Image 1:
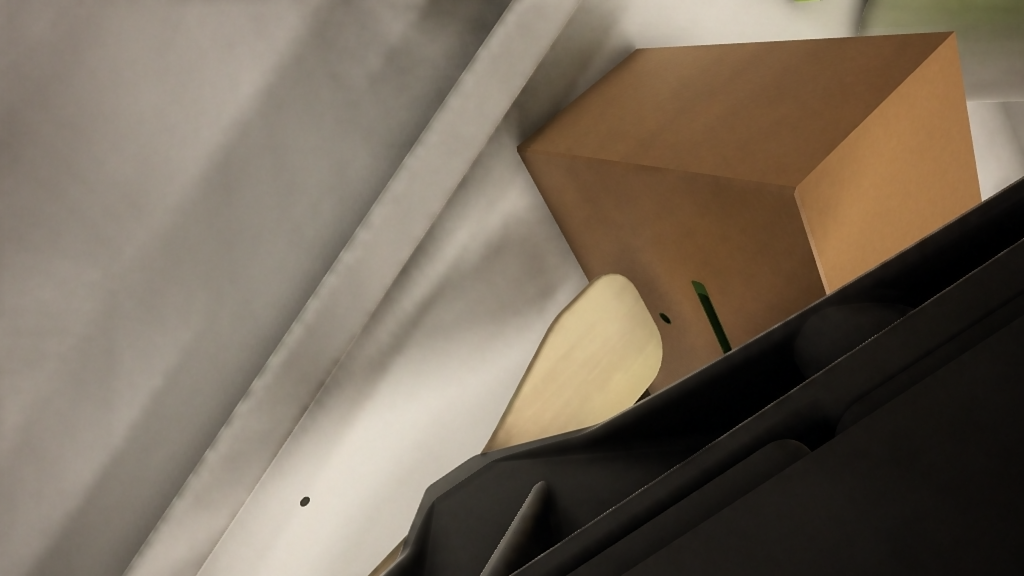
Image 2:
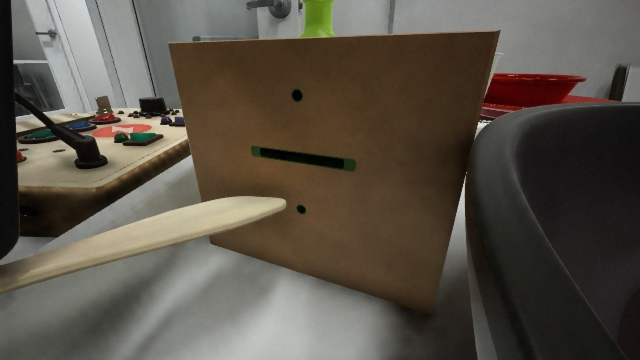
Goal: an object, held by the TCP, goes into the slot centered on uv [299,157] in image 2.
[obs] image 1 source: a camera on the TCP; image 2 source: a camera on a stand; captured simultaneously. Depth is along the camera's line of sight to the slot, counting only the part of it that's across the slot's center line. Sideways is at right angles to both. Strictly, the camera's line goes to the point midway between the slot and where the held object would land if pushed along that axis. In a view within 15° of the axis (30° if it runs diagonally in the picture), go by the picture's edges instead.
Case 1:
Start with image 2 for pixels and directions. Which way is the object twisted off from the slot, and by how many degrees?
Counterclockwise, 11°

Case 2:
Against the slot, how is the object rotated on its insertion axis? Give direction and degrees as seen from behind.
Anticlockwise 11°

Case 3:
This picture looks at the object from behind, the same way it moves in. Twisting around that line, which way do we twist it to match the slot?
Clockwise.

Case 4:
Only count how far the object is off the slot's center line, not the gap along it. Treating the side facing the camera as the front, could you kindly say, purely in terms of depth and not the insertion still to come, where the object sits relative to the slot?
Behind it

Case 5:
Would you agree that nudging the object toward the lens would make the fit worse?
No

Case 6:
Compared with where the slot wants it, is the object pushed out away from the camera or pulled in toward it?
Pushed out

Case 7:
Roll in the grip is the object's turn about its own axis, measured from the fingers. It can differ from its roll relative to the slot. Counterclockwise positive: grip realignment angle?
+6°

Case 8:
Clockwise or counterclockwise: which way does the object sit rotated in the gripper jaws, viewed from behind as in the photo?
Clockwise

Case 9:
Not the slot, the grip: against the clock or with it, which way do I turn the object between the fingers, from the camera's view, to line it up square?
against

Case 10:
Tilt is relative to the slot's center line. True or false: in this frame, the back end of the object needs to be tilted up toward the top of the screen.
False

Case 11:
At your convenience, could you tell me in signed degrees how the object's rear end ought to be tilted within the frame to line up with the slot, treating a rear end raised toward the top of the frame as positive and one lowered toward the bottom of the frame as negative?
-14°

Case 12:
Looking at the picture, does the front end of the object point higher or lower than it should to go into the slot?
lower

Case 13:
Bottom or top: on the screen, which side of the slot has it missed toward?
bottom

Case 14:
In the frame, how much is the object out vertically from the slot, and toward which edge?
4.0 mm, toward the bottom edge

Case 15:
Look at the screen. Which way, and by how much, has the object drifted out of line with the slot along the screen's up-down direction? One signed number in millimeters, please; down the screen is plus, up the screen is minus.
+4.0 mm
